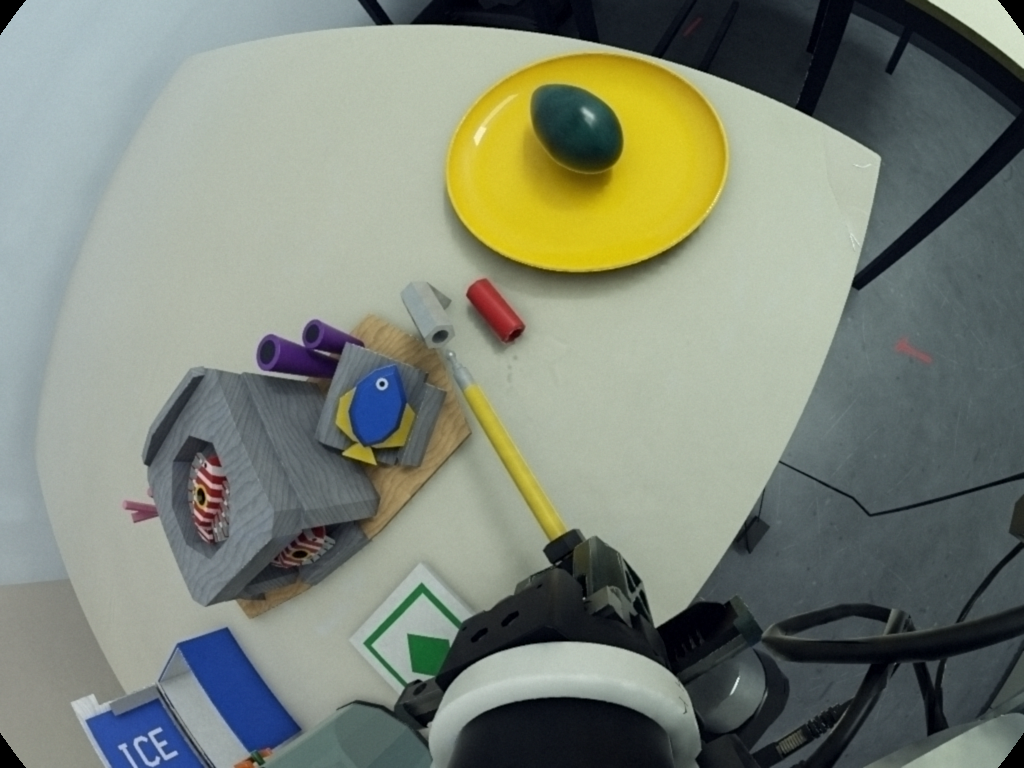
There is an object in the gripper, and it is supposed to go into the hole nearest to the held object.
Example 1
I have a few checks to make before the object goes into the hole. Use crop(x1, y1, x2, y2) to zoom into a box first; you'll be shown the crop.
crop(380, 290, 480, 390)
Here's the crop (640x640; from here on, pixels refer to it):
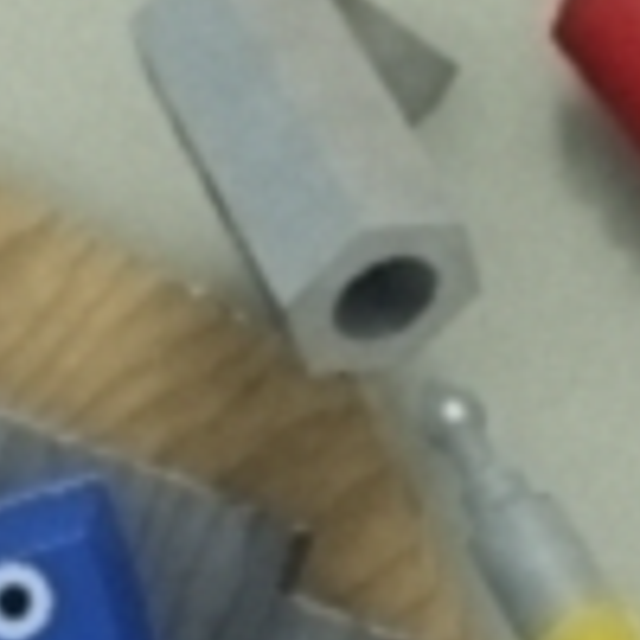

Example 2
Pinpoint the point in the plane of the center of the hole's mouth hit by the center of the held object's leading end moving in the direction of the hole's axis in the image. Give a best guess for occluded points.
[390, 312]

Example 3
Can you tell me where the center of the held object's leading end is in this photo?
[431, 384]

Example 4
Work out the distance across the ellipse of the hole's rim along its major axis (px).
118

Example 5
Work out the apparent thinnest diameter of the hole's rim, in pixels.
72

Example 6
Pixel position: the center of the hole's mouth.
[385, 299]

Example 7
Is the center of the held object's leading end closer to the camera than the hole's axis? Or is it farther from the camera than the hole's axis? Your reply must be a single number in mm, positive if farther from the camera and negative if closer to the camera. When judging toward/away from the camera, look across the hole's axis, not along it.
2

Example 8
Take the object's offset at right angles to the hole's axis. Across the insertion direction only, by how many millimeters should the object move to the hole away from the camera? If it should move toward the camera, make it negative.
-2 mm

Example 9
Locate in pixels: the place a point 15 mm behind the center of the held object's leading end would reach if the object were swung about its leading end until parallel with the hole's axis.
[503, 507]

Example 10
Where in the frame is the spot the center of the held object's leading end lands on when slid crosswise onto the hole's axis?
[427, 370]

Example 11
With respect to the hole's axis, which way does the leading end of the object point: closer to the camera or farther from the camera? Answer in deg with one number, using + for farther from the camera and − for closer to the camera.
-1

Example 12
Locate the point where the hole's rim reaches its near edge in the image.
[366, 267]

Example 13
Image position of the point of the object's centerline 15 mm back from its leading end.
[503, 508]
